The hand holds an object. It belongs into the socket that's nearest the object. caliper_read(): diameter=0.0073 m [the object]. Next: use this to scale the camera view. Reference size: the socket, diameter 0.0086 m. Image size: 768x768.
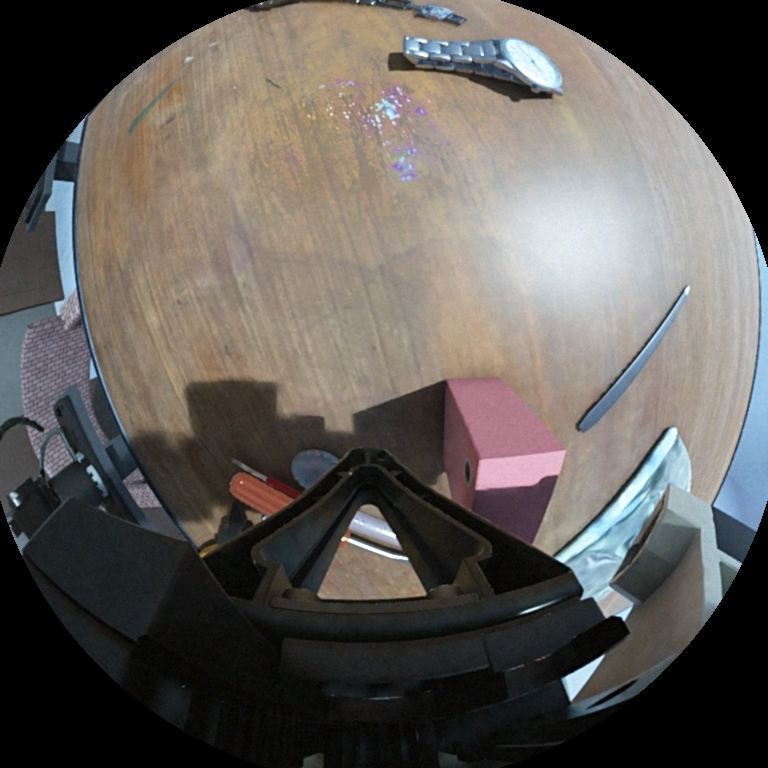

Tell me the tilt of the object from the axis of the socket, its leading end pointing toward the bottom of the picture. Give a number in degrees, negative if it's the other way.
5
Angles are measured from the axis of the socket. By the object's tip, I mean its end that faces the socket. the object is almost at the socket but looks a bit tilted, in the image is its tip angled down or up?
its tip is angled down.
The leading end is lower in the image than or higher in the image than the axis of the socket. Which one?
higher
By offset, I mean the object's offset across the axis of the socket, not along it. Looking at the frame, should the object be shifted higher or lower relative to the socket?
Lower
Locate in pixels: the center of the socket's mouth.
(467, 472)
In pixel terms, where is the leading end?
(387, 468)
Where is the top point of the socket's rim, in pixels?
(467, 460)
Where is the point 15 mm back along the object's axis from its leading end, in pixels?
(346, 464)
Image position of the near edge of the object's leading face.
(387, 468)
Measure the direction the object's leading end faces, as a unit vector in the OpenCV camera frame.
[0.99, 0.05, -0.10]
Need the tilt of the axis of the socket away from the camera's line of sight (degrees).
78
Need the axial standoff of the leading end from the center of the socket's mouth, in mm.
28.2
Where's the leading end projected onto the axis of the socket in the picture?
(387, 476)
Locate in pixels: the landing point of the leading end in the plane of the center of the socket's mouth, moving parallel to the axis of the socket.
(466, 464)
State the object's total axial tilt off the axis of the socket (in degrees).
5
